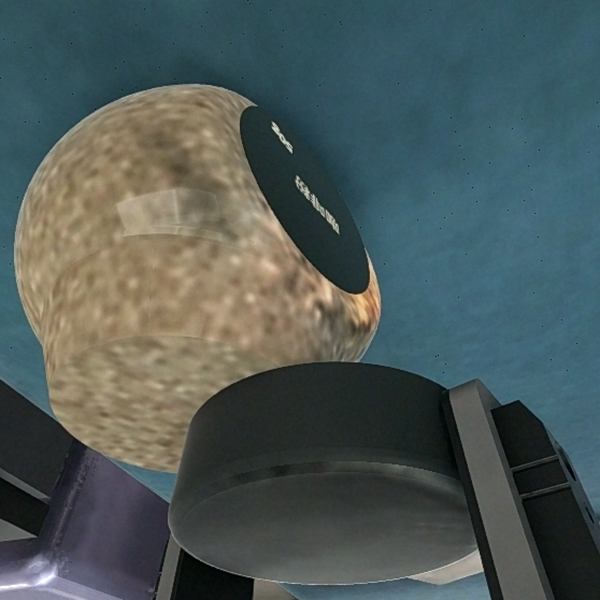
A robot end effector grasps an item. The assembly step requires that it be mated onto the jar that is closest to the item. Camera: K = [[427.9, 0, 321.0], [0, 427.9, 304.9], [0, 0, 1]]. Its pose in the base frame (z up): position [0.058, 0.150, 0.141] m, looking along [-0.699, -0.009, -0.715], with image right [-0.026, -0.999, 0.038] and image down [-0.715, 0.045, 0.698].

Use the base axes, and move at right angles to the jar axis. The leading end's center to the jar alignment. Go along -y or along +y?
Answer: +y
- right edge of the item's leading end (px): [467, 458]
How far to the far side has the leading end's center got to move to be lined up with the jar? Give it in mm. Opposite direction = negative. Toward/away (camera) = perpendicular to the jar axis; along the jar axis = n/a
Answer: -8.1
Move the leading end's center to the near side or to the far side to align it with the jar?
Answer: near side
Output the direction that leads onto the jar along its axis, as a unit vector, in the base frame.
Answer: [0.00, 0.00, -1.00]
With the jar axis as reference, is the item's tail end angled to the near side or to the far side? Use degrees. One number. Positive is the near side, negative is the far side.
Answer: 0.9
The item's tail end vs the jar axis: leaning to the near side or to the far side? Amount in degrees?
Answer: 0.9° to the near side
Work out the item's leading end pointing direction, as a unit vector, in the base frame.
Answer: [-0.02, -0.03, -1.00]
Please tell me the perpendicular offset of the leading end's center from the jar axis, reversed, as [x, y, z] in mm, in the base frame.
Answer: [12.9, 30.6, 0.0]
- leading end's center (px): [331, 450]
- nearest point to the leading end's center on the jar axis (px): [186, 428]
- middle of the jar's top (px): [188, 419]
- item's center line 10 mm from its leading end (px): [332, 493]
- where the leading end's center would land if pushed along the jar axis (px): [331, 442]
